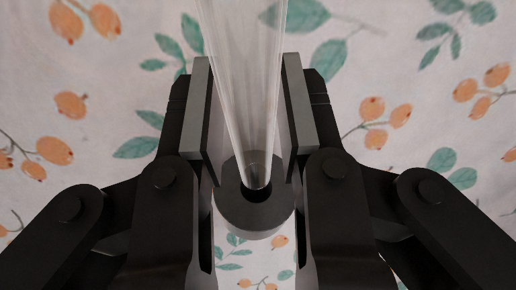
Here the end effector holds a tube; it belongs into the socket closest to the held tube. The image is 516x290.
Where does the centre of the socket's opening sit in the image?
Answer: [256, 187]

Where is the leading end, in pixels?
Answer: [255, 176]

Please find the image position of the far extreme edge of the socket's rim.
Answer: [258, 172]

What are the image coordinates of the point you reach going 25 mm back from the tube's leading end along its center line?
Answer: [254, 163]

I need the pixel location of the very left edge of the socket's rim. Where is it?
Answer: [240, 184]

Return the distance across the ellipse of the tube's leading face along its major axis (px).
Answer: 29

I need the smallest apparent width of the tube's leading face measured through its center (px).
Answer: 28

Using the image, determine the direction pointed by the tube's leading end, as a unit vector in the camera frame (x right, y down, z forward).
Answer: [0.02, 0.41, 0.91]

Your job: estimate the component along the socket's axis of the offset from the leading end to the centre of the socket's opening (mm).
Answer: 1.6

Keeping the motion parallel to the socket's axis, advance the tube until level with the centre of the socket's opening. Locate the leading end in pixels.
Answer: [255, 176]

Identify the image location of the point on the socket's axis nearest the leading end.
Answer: [256, 186]

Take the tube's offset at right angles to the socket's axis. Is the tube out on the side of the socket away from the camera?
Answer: Yes

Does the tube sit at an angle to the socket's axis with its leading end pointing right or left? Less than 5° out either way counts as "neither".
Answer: neither

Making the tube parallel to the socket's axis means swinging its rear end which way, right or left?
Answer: right

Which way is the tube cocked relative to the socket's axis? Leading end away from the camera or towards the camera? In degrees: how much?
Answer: 5° away

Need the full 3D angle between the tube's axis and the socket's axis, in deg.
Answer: 7
